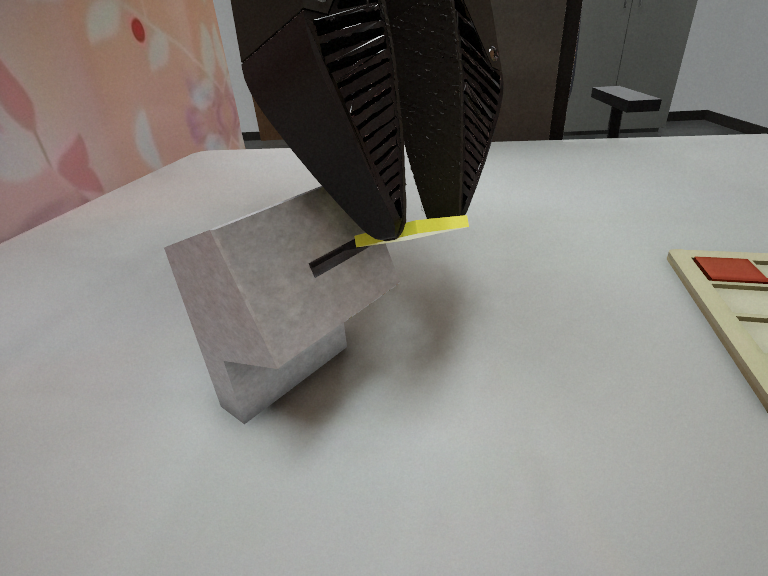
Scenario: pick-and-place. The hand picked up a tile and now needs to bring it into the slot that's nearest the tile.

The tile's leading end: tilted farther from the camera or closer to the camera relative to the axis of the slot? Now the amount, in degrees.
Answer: 1 deg closer
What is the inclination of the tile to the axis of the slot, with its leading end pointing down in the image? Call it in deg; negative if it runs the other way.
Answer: 1
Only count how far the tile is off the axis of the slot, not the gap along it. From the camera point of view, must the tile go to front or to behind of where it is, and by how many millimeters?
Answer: To front, 12.0 mm
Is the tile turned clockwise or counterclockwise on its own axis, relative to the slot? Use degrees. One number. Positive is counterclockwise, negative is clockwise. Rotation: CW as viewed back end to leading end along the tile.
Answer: -16
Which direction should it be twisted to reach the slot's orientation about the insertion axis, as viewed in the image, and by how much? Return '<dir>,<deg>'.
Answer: counterclockwise,16
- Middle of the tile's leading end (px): x=382, y=238
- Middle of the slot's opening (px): x=342, y=253
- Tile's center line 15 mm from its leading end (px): x=417, y=230
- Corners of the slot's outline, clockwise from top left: x=308, y=263, x=366, y=232, x=371, y=245, x=314, y=278
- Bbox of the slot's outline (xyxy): [308, 232, 371, 278]
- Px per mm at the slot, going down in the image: 3.1
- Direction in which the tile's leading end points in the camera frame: [-0.70, 0.08, 0.71]
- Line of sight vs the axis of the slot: 39 deg
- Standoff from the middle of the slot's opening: 7.4 mm
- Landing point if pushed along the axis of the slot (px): x=367, y=241
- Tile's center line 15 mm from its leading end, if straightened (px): x=417, y=231
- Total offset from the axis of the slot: 12.3 mm
